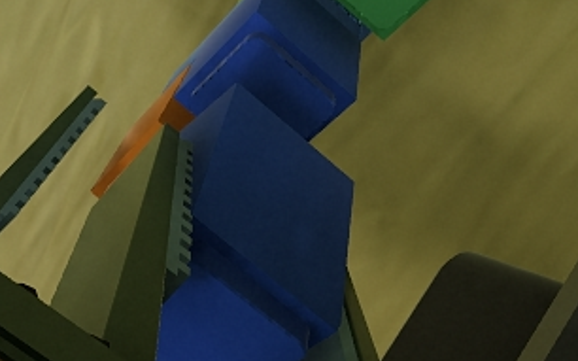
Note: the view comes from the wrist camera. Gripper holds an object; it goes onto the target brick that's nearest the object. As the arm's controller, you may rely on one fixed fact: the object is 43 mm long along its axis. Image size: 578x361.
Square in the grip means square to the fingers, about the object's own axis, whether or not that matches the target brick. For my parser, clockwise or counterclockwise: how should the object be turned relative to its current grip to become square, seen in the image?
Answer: counterclockwise

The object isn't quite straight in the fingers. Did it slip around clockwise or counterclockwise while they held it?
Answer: It slipped around clockwise, 2 degrees.

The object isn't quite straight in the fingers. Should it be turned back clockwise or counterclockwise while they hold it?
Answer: It should be turned back counterclockwise, 2 degrees.

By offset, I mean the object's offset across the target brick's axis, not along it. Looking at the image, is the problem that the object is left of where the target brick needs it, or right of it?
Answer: It's right of it.

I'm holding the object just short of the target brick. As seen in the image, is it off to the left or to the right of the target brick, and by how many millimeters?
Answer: To the right, 1 mm

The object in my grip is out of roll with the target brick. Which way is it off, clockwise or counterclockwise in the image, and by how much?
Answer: Clockwise, by 2°.

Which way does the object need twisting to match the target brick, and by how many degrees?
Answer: Counterclockwise, 2°

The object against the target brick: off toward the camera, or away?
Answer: away

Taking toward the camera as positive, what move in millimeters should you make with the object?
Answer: 2 mm

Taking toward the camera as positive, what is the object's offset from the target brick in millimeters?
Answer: -2 mm

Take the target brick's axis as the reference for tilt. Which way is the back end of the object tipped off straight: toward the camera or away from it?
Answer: The back end is tipped away from the camera.
